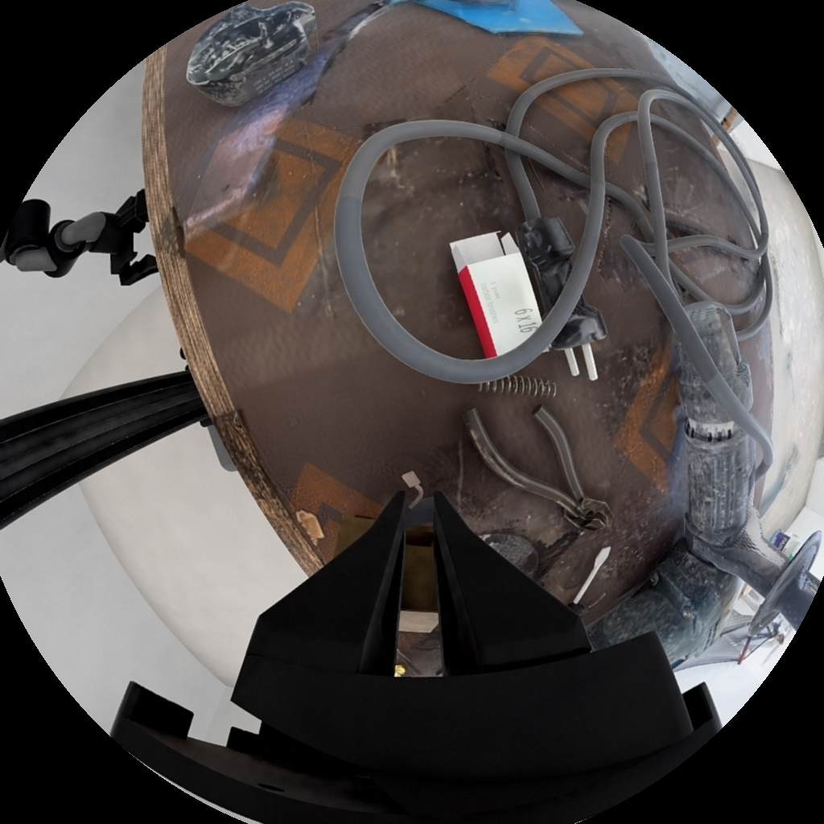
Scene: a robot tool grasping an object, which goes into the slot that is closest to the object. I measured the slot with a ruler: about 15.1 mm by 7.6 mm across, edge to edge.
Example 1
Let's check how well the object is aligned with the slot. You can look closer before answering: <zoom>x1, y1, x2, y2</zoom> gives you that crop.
<zoom>360, 460, 480, 580</zoom>
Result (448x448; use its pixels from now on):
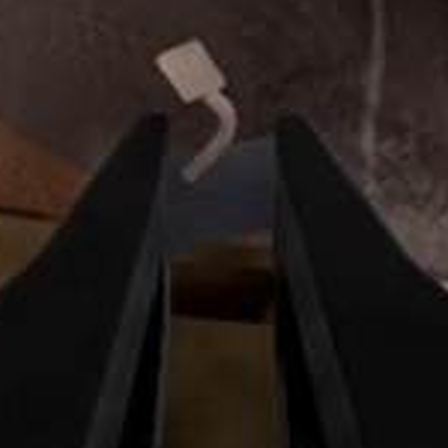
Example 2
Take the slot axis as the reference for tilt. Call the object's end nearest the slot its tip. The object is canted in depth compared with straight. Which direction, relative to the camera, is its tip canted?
Away from the camera
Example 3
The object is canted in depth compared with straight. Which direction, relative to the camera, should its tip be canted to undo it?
Toward the camera
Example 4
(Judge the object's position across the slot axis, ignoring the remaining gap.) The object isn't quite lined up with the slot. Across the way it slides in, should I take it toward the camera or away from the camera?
away
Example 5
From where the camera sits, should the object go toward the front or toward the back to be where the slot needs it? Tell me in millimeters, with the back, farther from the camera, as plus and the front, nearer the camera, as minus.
+0.6 mm
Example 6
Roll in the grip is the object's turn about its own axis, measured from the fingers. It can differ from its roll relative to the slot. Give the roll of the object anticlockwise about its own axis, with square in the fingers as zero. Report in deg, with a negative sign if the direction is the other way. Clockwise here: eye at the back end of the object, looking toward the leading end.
12
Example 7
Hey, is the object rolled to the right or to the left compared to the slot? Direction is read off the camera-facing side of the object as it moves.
right
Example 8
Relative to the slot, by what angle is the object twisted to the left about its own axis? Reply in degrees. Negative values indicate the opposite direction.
-14
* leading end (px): (221,220)
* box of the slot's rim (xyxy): [148, 257, 281, 325]
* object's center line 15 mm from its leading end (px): (217,139)
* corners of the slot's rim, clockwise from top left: (152,257), (281,270), (281,325), (148,313)
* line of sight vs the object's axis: 31°
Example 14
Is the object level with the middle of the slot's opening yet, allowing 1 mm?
no
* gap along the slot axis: 15.2 mm
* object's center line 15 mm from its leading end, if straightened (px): (245,132)
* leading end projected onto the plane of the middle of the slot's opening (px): (201,292)
